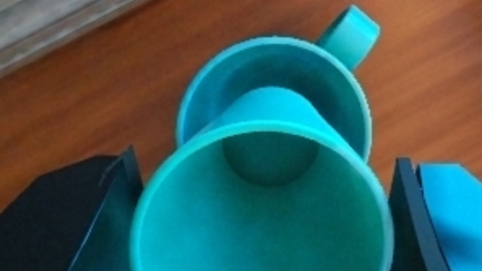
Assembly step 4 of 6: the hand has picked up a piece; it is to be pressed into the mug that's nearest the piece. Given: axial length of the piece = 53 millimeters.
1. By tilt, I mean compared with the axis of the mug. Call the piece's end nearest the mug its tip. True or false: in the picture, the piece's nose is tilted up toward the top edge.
True

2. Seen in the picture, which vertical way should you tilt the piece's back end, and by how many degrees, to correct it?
Up, 4.4°

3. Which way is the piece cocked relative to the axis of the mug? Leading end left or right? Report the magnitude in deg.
0.4° left

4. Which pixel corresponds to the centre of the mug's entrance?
(275,135)

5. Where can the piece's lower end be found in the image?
(271,137)

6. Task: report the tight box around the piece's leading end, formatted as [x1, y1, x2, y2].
[218, 86, 323, 187]

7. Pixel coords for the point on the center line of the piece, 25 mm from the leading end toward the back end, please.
(269,174)

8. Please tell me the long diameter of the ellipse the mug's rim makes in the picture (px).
184

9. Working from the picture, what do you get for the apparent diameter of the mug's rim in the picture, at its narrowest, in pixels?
179

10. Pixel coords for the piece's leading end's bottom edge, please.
(271,187)

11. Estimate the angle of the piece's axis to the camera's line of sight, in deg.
19.1

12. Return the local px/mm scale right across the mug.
3.4

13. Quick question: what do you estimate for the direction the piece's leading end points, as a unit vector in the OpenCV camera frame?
[-0.08, -0.14, 0.99]

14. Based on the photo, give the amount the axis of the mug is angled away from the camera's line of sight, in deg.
14.4

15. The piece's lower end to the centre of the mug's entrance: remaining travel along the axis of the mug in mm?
Hard to tell when looking along the axis: roughly 0 to 10 mm. A look from the side would settle it.

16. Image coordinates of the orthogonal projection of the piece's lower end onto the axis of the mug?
(275,139)

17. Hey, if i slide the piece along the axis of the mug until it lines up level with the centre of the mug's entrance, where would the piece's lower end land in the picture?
(271,133)
